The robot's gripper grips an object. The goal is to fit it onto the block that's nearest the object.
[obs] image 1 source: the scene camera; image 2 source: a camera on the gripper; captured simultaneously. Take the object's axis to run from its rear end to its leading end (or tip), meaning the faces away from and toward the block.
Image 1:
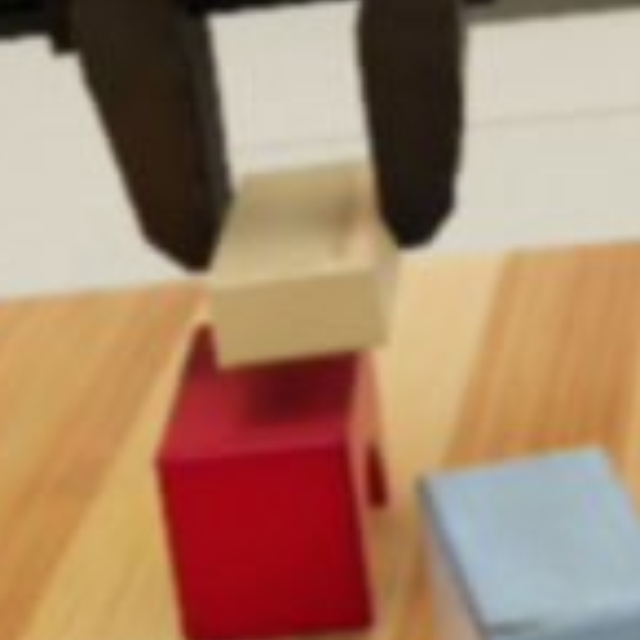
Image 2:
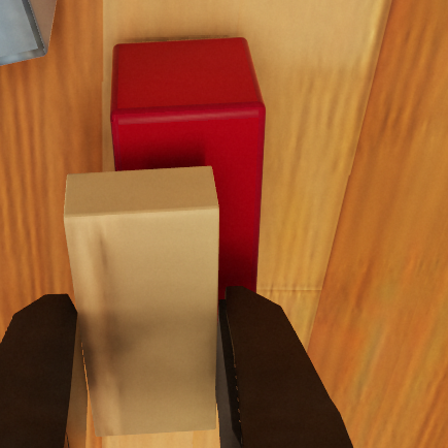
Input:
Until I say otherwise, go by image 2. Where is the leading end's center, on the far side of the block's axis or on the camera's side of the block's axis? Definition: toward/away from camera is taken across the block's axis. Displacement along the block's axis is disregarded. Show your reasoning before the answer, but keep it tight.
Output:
Image 2: leading end at [147, 291], block at [190, 239]
Image 1: leading end at [317, 295], block at [265, 376]
Let g be the gap along the axis, d the offset away from image 2's camera, and s the offset to the right in image 2
s ≈ -9.4 mm
In image 2 it looks 9.5 mm out along the axis: 0.64 g + 0.77 d + 0.04 s = 9.5
In image 1 it looks 11.0 mm out along the axis: 0.95 g + 0.32 d + 0.04 s = 11.0
Solving: g = 10.6 mm, d = 4.0 mm
Answer: far side
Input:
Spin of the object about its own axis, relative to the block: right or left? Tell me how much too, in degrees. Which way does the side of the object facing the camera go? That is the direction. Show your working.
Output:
Across its leading end, its midline runs from [83, 295] to [210, 287]
Matched to the block, that would run from [83, 295] to [210, 287]
So it's rolled about 0°
Answer: 0°
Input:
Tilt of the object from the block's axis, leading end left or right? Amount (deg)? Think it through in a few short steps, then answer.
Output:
Leading end at [147, 291]
10 mm back along its center line: [149, 328]
If it were straight, that would be at [148, 328]
The difference has a component of 0.9 px right
At about 5.29 px/mm, that's 0.9 / 5.29 = 0.2 mm
Its rear end leans asin(0.2 / 10) = 1° that way, so its leading end points left
Answer: left, 1°
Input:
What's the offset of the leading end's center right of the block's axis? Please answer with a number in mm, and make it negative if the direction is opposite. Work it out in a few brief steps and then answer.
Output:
Leading end at [147, 291], block at [190, 239]
Gap along the axis ≈ 10.6 mm
Pushed straight on, it lands at [146, 256]
Its miss has a component of 45.3 px left
Scale that way ≈ 4.81 px/mm
Offset = 45.3 / 4.81 = 9.4 mm
Answer: -9.4
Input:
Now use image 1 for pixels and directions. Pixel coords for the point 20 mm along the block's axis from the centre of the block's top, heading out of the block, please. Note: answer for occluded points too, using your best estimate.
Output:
[246, 252]
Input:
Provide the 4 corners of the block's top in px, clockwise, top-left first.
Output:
[191, 322], [368, 302], [348, 436], [150, 457]
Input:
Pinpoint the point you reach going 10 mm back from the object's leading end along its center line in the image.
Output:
[307, 233]
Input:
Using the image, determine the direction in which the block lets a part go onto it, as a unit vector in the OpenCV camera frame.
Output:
[0.14, 0.96, 0.24]
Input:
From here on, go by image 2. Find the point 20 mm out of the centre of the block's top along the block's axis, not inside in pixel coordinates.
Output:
[197, 307]
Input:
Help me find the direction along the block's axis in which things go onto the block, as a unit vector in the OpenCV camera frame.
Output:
[-0.02, -0.63, 0.78]
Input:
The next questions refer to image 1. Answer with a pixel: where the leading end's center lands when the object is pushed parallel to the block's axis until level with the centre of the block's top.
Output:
[326, 360]
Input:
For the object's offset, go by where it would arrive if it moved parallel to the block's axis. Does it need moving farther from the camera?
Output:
No.
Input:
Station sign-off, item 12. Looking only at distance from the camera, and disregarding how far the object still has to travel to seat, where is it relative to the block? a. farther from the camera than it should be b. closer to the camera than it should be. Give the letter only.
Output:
a
